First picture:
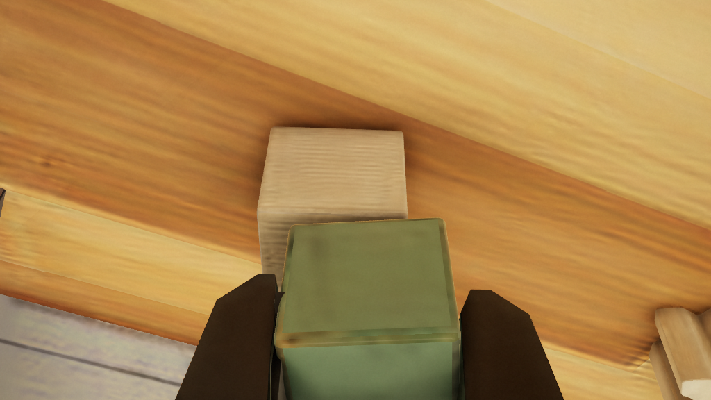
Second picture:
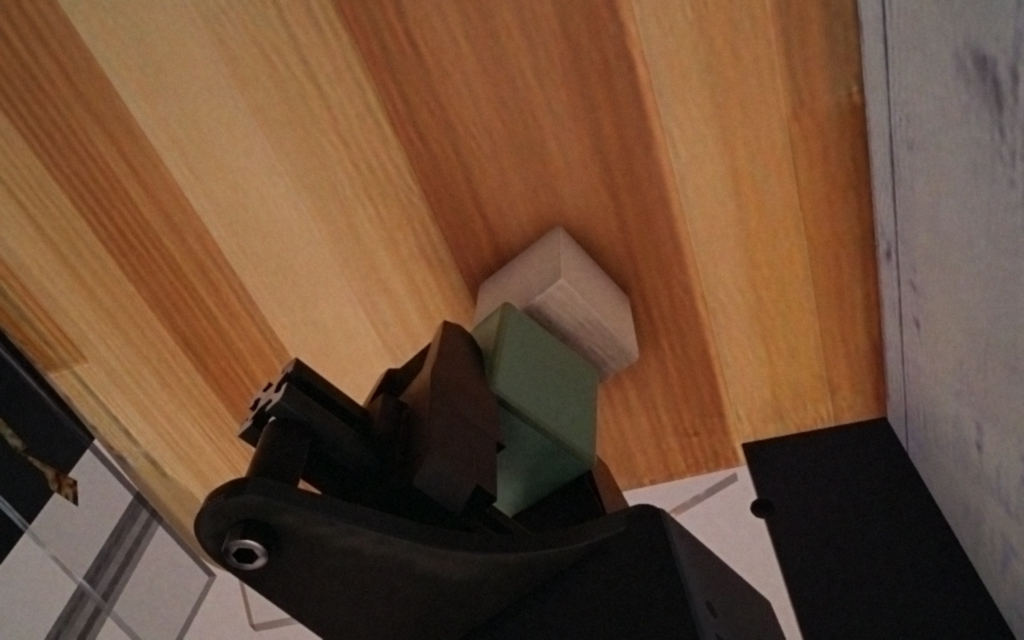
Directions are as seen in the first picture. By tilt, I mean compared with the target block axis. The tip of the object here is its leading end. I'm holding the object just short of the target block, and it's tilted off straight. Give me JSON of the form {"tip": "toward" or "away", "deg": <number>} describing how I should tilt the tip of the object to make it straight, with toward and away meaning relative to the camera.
{"tip": "toward", "deg": 6}
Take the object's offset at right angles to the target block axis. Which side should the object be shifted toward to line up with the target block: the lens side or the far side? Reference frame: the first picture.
the far side
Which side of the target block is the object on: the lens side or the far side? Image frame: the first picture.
the lens side
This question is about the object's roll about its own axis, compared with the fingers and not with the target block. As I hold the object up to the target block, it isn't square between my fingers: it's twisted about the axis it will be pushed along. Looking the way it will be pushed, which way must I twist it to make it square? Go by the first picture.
Clockwise
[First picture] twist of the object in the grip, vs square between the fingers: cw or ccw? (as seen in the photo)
ccw
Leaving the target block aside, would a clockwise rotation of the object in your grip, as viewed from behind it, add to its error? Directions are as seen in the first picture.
No
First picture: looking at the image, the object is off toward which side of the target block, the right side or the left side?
the right side
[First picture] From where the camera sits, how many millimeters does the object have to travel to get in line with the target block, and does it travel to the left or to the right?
8.2 mm, to the left
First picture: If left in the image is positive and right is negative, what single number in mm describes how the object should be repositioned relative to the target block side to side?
+8.2 mm
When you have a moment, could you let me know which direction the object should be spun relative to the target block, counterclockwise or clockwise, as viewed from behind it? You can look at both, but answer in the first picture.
Clockwise
